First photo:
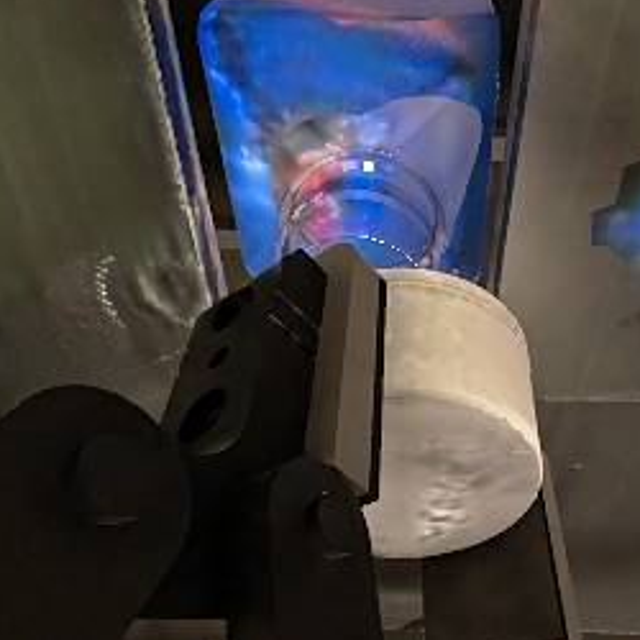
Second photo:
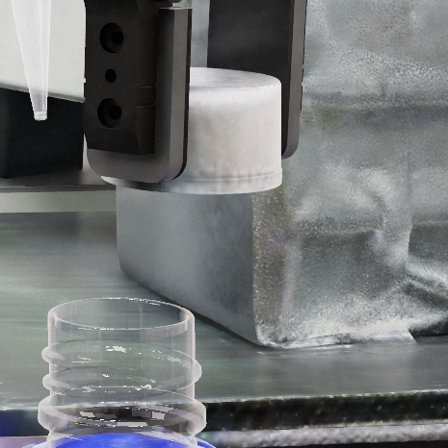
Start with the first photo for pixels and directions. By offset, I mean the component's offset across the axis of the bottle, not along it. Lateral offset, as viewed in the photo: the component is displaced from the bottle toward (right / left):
Right
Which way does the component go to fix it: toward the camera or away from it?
Away from the camera, 13 mm.
